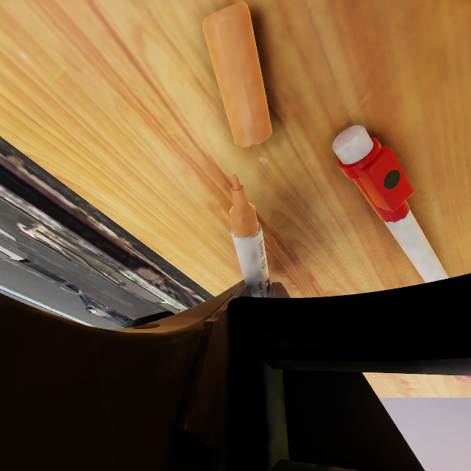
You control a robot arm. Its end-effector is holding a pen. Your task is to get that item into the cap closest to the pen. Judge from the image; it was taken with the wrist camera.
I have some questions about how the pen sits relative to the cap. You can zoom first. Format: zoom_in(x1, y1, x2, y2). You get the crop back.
zoom_in(160, 110, 310, 260)
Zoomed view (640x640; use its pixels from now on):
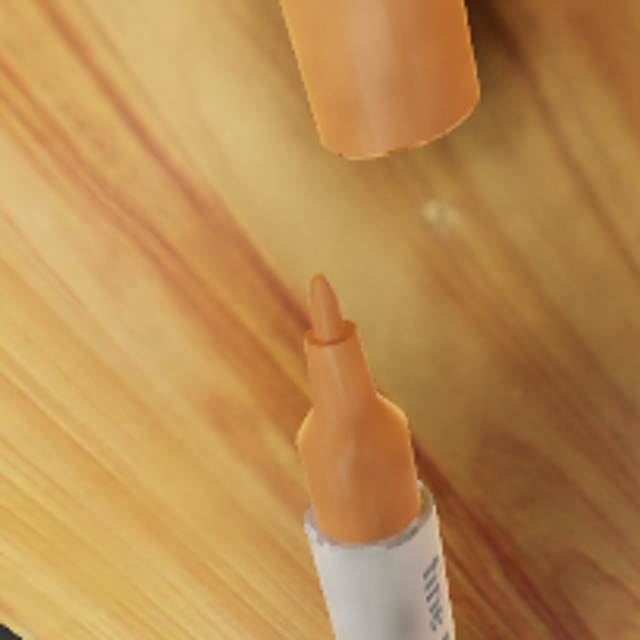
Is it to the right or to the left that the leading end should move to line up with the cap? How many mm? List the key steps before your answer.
Leading end at (318, 277), cap at (400, 123)
Gap along the axis ≈ 6.7 mm
Pushed straight in, it lands at (292, 197)
Its miss has a component of 124.5 px to the left
Scale that way ≈ 13.18 px/mm
Offset = 124.5 / 13.18 = 9.4 mm
So: right, 9.4 mm
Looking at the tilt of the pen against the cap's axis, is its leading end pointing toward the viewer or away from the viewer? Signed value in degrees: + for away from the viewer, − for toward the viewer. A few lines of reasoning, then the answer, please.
Leading end at (318, 277)
30 mm back along its center line: (377, 552)
If it were straight, that would be at (406, 542)
The difference has a component of 2.6 px toward the viewer
At about 6.77 px/mm, that's 2.6 / 6.77 = 0.4 mm
Its tail end leans asin(0.4 / 30) = 1° that way, so its leading end points away from the viewer
So: 1
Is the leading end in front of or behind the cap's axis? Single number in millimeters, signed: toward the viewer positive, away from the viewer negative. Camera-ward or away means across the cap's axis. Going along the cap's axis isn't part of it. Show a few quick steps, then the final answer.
Leading end at (318, 277), cap at (400, 123)
Gap along the axis ≈ 6.7 mm
Pushed straight in, it lands at (292, 197)
Its miss has a component of 34.7 px toward the viewer
Scale that way ≈ 4.72 px/mm
Offset = 34.7 / 4.72 = 7.4 mm
So: 7.4
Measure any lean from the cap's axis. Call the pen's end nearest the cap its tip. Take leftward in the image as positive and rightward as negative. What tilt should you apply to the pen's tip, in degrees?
6°
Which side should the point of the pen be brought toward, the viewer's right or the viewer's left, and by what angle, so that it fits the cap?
The viewer's left, 6°
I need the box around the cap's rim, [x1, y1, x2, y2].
[335, 93, 468, 156]
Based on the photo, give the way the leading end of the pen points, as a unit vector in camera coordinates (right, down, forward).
[-0.19, -0.74, -0.65]
